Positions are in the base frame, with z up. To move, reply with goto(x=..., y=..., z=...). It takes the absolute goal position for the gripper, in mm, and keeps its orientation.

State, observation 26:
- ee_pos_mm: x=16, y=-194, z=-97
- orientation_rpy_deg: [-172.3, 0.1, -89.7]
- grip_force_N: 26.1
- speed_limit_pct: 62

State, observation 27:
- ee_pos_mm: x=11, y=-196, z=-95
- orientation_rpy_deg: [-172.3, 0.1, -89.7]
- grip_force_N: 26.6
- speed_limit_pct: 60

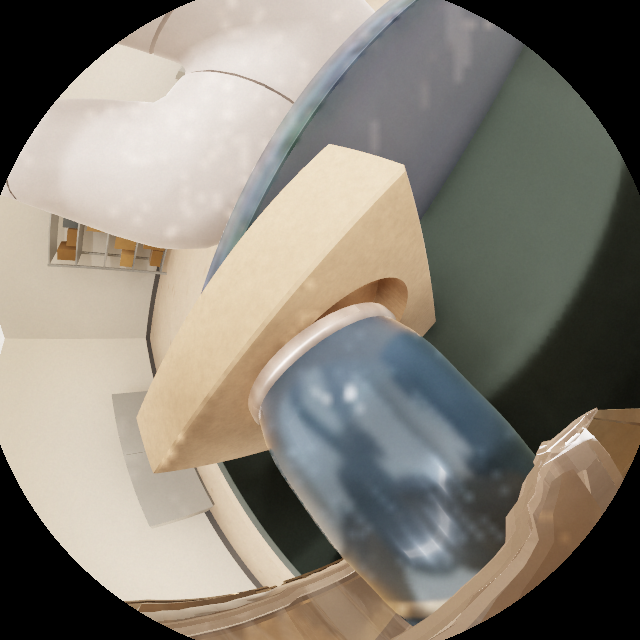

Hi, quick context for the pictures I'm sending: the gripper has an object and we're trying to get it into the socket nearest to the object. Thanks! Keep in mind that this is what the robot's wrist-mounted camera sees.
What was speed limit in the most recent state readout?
60%

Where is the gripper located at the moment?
x=11, y=-196, z=-95

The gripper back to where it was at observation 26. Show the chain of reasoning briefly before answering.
Now at x=11, y=-196, z=-95
Move by x=5, y=2, z=-2
x: 11 + 5 = 16
y: -196 + 2 = -194
z: -95 - 2 = -97
Answer: goto(x=16, y=-194, z=-97)
